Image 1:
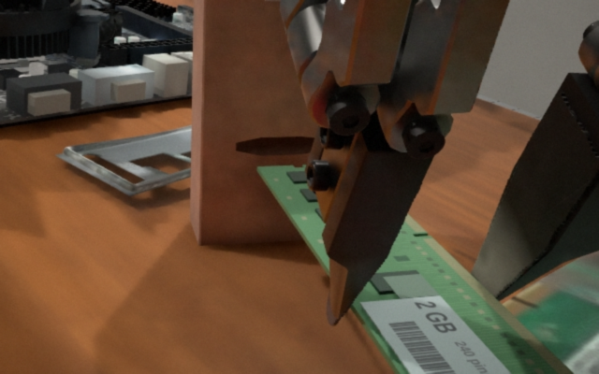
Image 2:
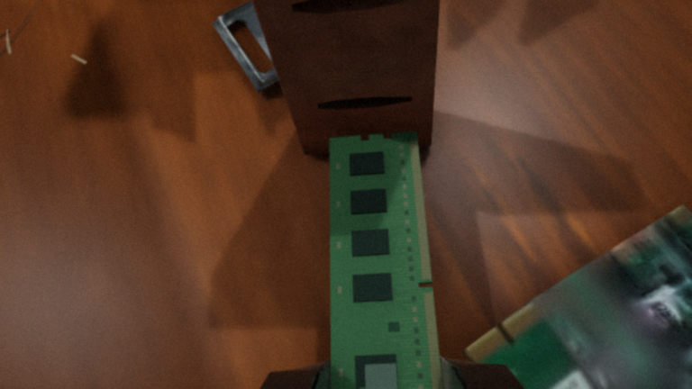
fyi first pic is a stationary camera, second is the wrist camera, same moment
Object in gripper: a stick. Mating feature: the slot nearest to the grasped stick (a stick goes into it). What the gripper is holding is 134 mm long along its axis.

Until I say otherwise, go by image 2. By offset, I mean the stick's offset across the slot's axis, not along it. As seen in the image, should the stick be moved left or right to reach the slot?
Left

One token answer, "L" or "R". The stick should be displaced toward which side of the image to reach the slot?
L

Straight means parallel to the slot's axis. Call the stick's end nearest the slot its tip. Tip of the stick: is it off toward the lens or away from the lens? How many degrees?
Away from the lens, 3°

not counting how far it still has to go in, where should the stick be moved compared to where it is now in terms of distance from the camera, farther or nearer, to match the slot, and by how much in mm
nearer, 2.1 mm

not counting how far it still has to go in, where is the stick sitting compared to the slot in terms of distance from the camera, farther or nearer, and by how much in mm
farther, 2.1 mm

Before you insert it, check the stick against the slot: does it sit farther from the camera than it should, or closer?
Farther
